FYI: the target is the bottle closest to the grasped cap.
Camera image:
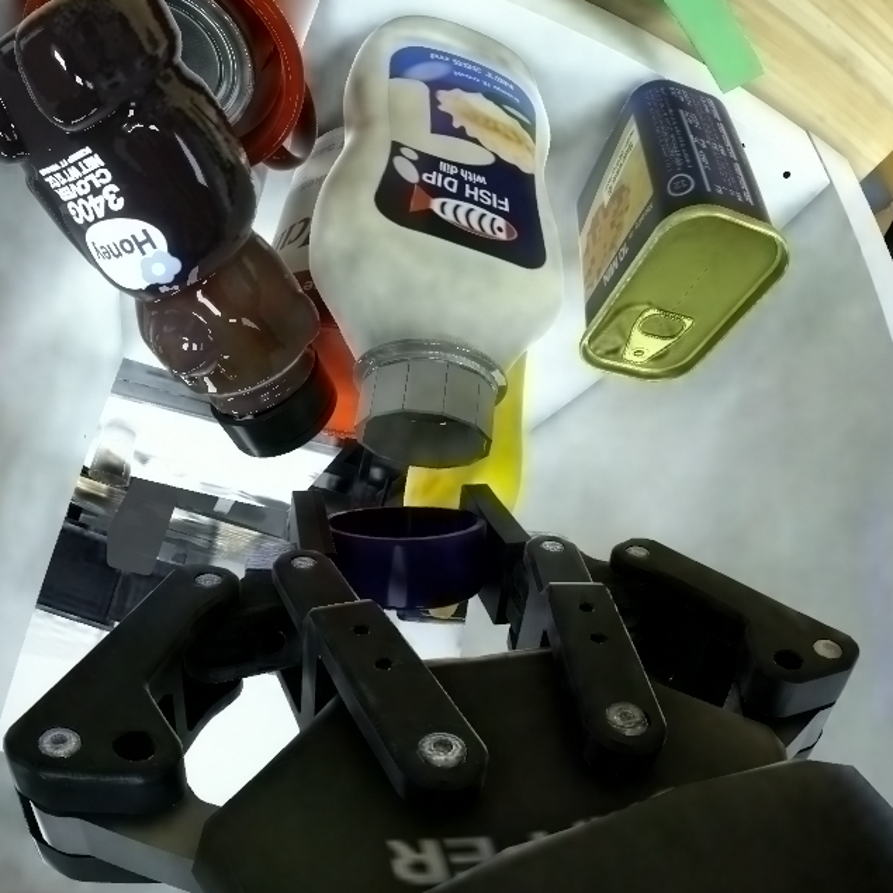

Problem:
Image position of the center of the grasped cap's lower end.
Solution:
[402, 519]
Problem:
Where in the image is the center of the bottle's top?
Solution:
[422, 441]
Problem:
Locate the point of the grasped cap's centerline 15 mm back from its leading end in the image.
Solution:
[401, 578]
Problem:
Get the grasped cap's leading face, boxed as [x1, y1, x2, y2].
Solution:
[319, 504, 486, 538]
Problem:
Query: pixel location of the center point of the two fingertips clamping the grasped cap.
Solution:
[389, 519]
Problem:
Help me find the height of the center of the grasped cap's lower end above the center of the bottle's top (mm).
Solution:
19.7 mm
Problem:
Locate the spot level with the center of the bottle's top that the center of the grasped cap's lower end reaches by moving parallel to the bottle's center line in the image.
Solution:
[414, 445]
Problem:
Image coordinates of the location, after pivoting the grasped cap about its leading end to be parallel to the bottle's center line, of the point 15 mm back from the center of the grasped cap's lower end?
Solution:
[392, 578]
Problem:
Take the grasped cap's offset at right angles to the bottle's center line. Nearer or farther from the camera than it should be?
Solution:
farther
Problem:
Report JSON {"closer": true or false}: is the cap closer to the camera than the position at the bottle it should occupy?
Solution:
{"closer": false}
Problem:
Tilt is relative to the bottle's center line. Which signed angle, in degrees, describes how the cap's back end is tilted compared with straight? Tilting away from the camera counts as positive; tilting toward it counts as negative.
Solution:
+29°
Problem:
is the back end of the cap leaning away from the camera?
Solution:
yes
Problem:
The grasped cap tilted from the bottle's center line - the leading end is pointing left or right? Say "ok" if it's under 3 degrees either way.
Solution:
left
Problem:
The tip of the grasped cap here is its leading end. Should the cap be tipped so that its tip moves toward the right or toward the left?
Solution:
Its tip should move toward the right.
